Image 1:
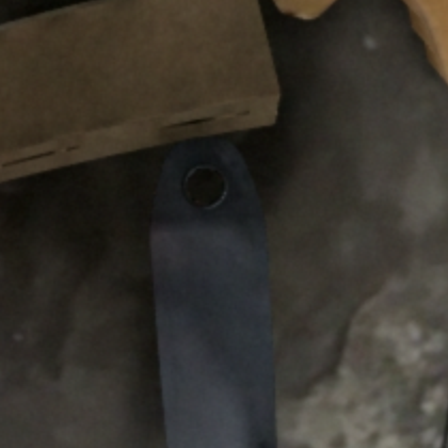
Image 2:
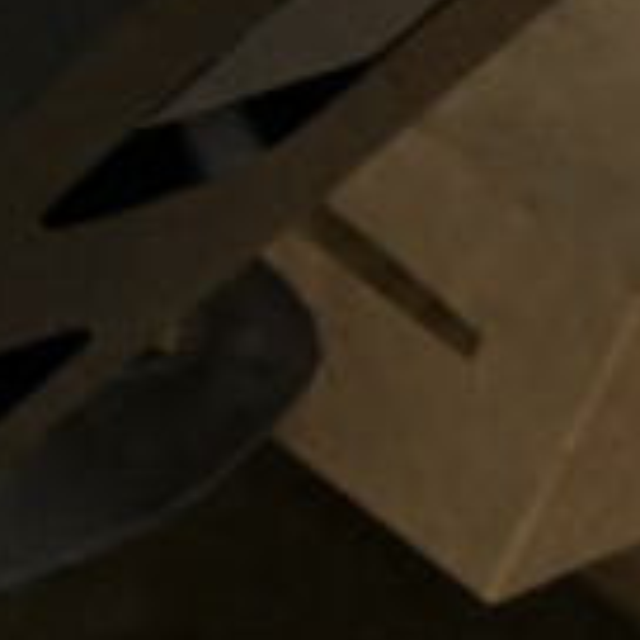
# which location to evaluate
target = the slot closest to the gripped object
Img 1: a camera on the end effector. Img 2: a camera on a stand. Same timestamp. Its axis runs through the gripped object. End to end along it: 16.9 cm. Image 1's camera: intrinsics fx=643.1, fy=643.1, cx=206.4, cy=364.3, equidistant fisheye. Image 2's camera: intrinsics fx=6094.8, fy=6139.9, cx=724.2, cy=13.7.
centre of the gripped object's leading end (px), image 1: x=201, y=137
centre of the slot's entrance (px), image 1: x=198, y=121
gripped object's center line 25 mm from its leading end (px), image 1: x=208, y=248
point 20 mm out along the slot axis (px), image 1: x=215, y=207
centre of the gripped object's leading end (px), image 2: x=257, y=260
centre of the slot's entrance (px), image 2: x=308, y=216
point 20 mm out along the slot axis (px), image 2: x=75, y=287
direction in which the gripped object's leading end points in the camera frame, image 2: [0.64, -0.21, 0.74]
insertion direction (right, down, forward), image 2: [0.49, -0.14, 0.86]
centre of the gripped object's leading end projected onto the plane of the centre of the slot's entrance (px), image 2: x=292, y=249
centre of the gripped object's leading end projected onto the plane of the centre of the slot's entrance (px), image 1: x=198, y=124
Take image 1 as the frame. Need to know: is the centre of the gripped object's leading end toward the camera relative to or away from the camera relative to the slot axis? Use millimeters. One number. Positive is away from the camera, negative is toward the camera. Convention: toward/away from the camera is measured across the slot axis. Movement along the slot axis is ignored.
2
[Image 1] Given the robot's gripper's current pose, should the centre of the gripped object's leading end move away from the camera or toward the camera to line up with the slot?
toward
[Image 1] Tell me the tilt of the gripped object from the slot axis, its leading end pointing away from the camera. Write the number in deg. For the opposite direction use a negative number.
-10
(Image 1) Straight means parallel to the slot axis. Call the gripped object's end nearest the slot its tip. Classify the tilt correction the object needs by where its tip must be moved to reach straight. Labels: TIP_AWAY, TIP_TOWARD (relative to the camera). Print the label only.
TIP_AWAY
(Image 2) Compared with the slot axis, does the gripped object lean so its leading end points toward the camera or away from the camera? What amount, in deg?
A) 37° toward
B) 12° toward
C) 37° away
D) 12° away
B
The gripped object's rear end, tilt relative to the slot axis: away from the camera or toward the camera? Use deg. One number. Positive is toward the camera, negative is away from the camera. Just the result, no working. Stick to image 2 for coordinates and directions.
-12
